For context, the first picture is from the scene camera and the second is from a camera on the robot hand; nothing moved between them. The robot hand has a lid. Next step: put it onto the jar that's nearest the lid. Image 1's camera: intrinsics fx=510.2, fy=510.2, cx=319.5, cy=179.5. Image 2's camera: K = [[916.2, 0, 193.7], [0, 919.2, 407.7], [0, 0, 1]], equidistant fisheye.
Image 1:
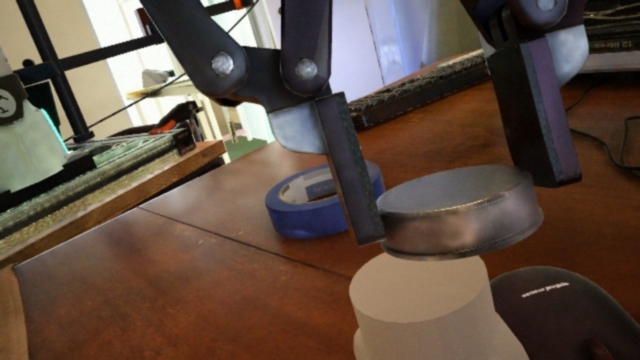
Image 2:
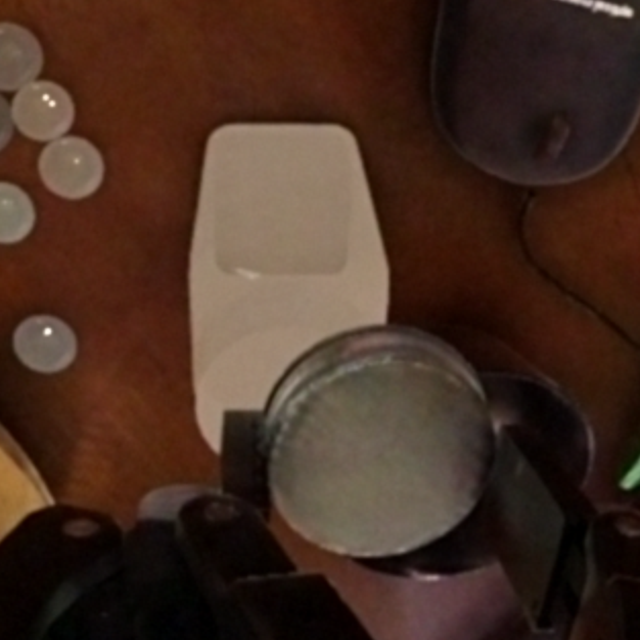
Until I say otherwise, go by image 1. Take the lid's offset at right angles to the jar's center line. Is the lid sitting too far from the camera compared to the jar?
Yes
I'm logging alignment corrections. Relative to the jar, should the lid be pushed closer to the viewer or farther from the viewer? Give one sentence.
It should be pushed closer to the viewer.
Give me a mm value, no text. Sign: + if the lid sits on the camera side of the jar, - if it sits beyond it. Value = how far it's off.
-6.4
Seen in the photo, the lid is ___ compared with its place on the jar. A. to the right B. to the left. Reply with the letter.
A
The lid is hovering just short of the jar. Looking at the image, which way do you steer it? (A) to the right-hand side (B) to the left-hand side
B
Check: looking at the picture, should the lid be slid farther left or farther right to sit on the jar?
Farther left
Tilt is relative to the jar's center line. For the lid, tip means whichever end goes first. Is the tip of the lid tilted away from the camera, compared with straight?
No
